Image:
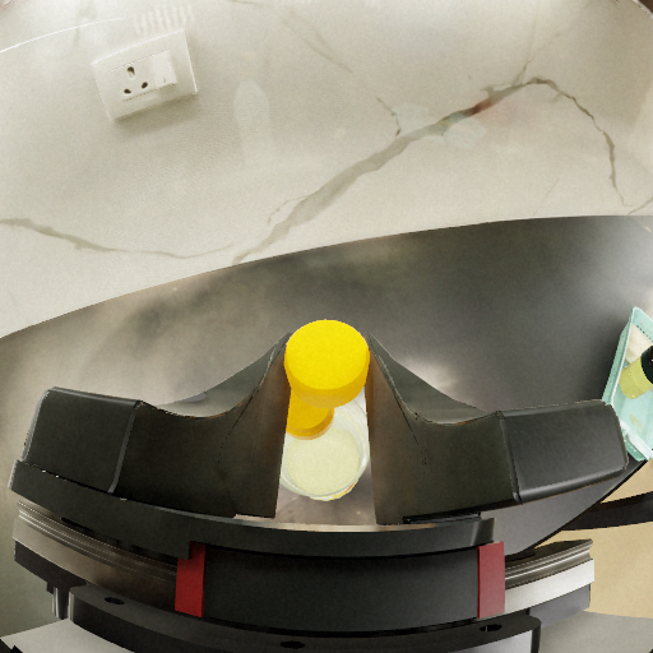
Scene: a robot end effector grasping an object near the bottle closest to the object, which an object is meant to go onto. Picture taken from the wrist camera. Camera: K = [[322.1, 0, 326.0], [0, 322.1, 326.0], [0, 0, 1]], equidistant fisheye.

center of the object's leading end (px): (327, 371)
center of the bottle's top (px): (303, 403)
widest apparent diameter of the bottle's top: 54 px
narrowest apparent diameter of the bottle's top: 50 px
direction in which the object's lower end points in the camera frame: [0.02, 0.57, 0.82]
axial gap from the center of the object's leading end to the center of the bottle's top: 31 mm
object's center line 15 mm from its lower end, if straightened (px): (325, 355)
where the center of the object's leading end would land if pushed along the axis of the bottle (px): (329, 397)
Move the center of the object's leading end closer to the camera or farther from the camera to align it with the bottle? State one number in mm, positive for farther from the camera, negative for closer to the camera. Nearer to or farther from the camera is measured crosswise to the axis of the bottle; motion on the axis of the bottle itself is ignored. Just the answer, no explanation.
-1
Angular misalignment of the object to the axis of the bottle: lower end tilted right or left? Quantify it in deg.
left, 1.1 deg
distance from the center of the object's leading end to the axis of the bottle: 13 mm
